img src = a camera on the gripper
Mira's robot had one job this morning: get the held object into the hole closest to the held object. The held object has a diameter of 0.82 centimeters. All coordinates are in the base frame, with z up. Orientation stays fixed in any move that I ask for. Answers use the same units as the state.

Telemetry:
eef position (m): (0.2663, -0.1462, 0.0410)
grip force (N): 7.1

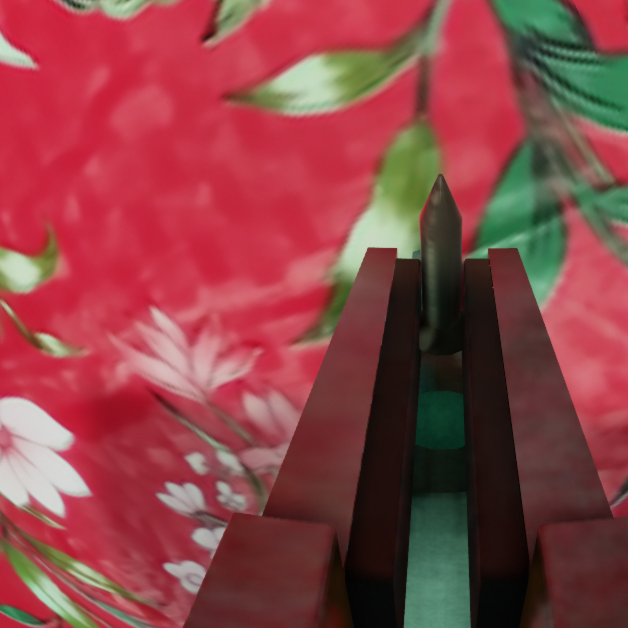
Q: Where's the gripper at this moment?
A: (0.2663, -0.1462, 0.0410)
